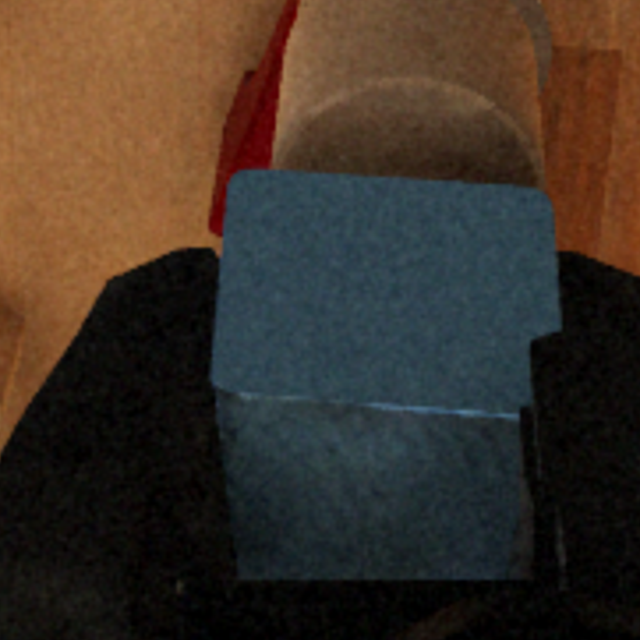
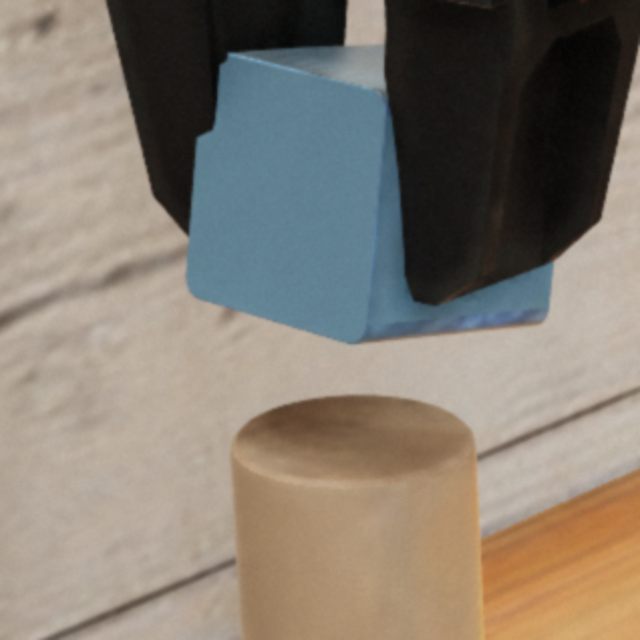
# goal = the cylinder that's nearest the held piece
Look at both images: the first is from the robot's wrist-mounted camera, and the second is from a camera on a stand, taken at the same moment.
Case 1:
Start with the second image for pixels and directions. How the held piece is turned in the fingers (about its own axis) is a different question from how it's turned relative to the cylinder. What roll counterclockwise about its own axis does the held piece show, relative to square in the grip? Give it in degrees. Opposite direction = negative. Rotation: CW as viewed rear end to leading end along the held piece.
-7

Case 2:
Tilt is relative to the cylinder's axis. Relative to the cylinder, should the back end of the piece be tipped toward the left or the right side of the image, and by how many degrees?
Toward the left side, 7 degrees

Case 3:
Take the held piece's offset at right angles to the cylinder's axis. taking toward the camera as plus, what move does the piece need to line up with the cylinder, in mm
-1.9 mm

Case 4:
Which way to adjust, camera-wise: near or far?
Far.

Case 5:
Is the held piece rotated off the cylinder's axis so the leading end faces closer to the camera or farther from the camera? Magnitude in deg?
closer, 9 deg
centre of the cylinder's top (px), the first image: (406, 201)
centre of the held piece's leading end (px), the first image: (376, 285)
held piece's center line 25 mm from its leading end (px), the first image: (374, 482)
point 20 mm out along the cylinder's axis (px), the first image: (404, 310)
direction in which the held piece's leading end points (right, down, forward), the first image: [0.08, -0.68, 0.72]
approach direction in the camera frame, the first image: [0.11, -0.53, 0.84]
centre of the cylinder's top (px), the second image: (351, 434)
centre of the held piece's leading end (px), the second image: (364, 312)
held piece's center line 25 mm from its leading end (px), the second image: (384, 97)
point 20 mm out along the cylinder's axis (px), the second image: (345, 273)
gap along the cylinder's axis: 15.8 mm
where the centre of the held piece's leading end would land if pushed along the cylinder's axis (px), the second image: (369, 439)
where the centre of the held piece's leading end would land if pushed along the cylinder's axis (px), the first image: (379, 200)
